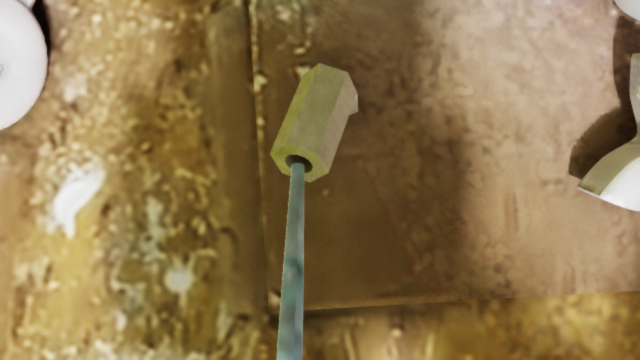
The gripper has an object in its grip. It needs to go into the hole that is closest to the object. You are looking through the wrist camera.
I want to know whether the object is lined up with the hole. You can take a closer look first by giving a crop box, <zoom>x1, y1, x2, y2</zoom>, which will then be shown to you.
<zoom>190, 100, 370, 280</zoom>
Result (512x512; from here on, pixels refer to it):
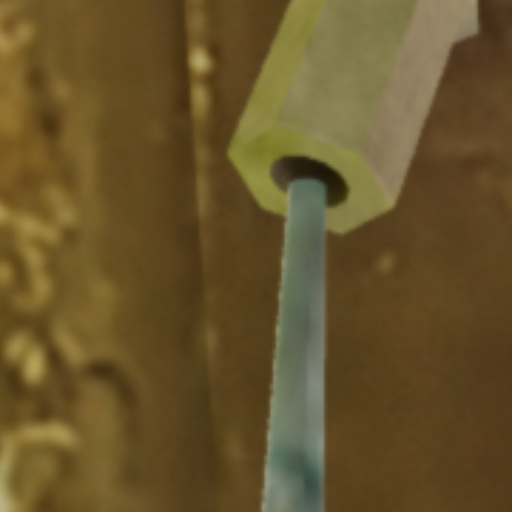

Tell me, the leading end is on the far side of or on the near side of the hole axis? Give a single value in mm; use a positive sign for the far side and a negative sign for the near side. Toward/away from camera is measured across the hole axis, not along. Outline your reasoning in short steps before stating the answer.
Leading end at [307, 187], hole at [309, 181]
Gap along the axis ≈ 2.1 mm
Pushed straight in, it lands at [313, 170]
Its miss has a component of 11.8 px to the near side
Scale that way ≈ 5.67 px/mm
Offset = 11.8 / 5.67 = 2.1 mm
=> -2.1

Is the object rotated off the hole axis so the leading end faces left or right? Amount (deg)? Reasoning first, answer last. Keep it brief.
Leading end at [307, 187]
30 mm back along its center line: [294, 479]
If it were straight, that would be at [203, 453]
The difference has a component of 94.6 px right
At about 11.32 px/mm, that's 94.6 / 11.32 = 8.4 mm
Its tail end leans asin(8.4 / 30) = 16° that way, so its leading end points left
=> left, 16 degrees
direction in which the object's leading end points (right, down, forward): [0.02, -0.87, 0.49]
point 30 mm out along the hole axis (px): [207, 443]
